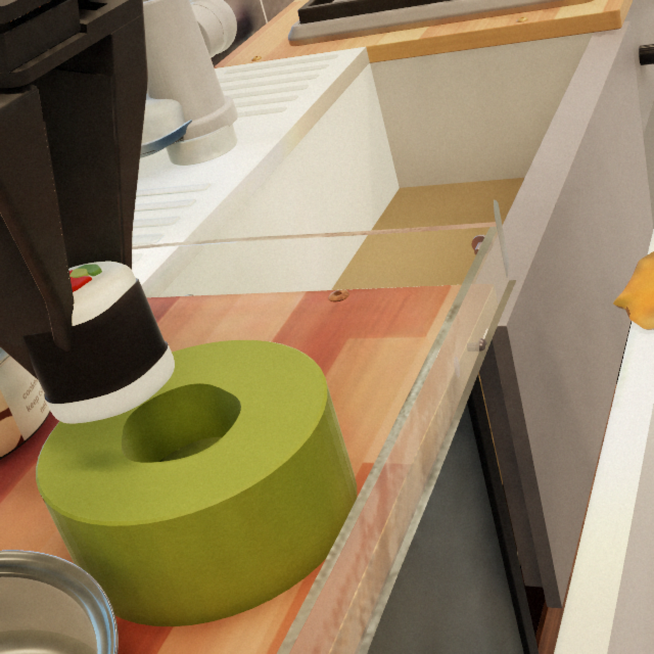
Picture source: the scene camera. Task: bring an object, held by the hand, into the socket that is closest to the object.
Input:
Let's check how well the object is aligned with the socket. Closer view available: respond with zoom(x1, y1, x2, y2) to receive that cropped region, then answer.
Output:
zoom(0, 260, 340, 600)
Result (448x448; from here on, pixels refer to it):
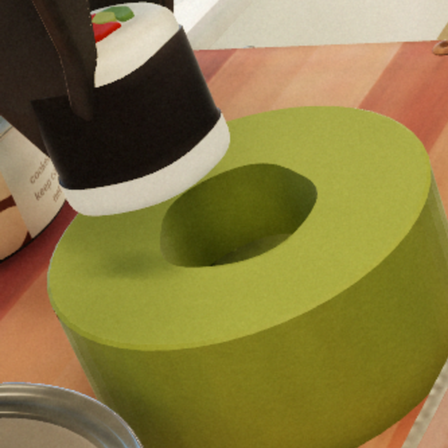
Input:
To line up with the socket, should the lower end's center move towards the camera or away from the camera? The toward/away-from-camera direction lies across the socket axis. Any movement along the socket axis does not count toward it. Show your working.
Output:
Lower end at (154, 170), socket at (237, 212)
Gap along the axis ≈ 20.0 mm
Pushed straight in, it lands at (187, 251)
Its miss has a component of 16.6 px towards the camera
Scale that way ≈ 2.53 px/mm
Offset = 16.6 / 2.53 = 6.6 mm
So: Away
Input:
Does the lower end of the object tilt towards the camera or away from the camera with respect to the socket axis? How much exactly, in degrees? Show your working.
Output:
Lower end at (154, 170)
20 mm back along its center line: (114, 82)
If it were straight, that would be at (118, 84)
The difference has a component of 4.0 px away from the camera
At about 2.18 px/mm, that's 4.0 / 2.18 = 1.8 mm
Its tail end leans asin(1.8 / 20) = 5° that way, so its lower end points towards the camera
So: Towards, 5 degrees
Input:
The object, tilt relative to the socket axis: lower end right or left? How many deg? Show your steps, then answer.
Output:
Lower end at (154, 170)
20 mm back along its center line: (114, 82)
If it were straight, that would be at (118, 84)
The difference has a component of 2.7 px left
At about 5.39 px/mm, that's 2.7 / 5.39 = 0.5 mm
Its tail end leans asin(0.5 / 20) = 1° that way, so its lower end points right
So: Right, 1 degree
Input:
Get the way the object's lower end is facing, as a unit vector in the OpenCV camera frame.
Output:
[0.30, 0.87, 0.40]
